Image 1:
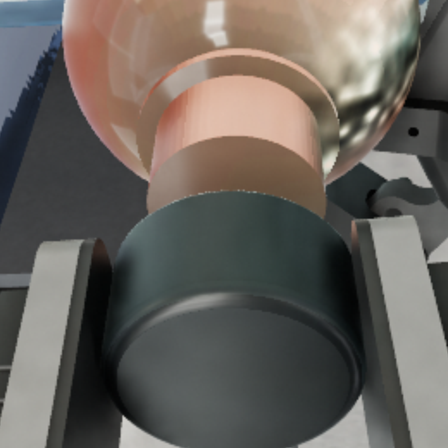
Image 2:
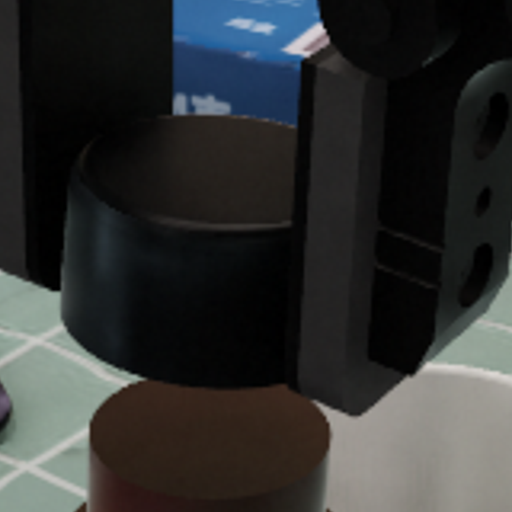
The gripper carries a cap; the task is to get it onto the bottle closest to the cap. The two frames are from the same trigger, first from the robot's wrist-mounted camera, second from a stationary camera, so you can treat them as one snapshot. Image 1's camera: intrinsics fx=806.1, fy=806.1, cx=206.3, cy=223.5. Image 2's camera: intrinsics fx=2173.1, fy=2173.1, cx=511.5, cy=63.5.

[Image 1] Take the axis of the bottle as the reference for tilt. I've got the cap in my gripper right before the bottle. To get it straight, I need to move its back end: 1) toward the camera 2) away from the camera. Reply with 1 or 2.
2
